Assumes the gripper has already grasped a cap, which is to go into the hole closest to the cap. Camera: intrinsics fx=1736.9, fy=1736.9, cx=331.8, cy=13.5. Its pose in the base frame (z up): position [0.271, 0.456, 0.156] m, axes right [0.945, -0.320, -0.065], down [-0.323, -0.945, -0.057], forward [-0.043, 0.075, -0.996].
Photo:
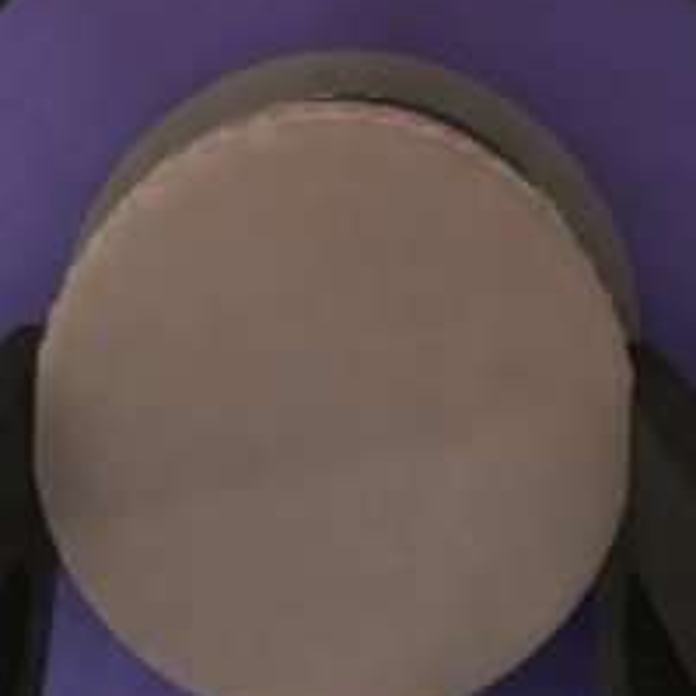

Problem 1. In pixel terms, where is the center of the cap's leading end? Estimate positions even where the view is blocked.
(333, 374)
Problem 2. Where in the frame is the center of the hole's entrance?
(346, 342)
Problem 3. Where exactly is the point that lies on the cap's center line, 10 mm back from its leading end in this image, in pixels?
(333, 403)
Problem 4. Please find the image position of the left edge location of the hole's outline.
(101, 339)
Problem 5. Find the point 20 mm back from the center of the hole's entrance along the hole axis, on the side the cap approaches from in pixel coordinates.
(330, 381)
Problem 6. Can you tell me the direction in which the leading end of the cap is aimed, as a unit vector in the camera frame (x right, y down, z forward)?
[0.00, 0.02, 1.00]
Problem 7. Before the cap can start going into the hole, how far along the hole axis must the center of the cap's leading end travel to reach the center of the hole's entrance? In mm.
Hard to tell from nearly end-on: about 8 to 22 mm. A look from the side would help.
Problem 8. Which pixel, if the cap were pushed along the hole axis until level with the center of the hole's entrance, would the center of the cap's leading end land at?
(346, 345)
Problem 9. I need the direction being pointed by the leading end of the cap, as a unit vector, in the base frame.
[-0.05, 0.06, -1.00]
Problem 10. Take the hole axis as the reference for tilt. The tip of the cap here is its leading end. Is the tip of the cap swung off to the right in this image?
No.
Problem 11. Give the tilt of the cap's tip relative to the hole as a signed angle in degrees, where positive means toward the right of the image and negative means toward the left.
-4°
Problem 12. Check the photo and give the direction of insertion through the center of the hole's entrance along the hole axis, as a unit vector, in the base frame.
[0.00, 0.00, -1.00]
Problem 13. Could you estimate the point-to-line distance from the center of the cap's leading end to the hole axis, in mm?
0.2 mm
